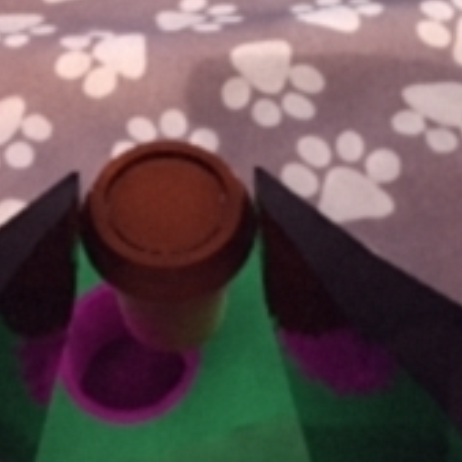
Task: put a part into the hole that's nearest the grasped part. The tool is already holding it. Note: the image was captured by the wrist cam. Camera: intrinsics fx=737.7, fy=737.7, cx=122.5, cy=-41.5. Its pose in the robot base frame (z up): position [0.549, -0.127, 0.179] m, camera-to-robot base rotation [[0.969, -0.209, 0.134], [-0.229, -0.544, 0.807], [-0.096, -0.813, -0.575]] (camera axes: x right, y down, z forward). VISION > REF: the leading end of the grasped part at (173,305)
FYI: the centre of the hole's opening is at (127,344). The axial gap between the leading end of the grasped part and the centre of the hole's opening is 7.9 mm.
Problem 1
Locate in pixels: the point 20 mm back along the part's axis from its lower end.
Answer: (168,242)
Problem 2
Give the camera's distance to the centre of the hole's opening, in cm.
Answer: 16.5 cm
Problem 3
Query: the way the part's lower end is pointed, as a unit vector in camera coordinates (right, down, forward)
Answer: [0.08, 0.83, 0.55]
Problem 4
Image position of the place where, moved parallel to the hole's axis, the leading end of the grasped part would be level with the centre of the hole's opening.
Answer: (175,327)
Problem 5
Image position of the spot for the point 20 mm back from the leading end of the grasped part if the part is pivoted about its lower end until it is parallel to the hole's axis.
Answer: (166,245)
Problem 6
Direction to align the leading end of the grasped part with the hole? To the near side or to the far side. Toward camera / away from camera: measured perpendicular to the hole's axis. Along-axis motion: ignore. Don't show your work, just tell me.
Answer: near side
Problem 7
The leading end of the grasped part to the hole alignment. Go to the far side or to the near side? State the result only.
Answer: near side
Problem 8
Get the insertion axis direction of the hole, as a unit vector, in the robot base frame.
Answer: [0.00, 0.00, -1.00]
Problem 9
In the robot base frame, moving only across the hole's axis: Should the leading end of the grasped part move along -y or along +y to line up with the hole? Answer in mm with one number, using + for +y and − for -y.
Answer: -0.7
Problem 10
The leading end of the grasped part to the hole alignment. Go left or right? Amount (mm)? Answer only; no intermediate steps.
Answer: left, 9.8 mm
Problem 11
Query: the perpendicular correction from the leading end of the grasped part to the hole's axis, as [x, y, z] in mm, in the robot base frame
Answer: [-10.0, -0.7, 0.0]
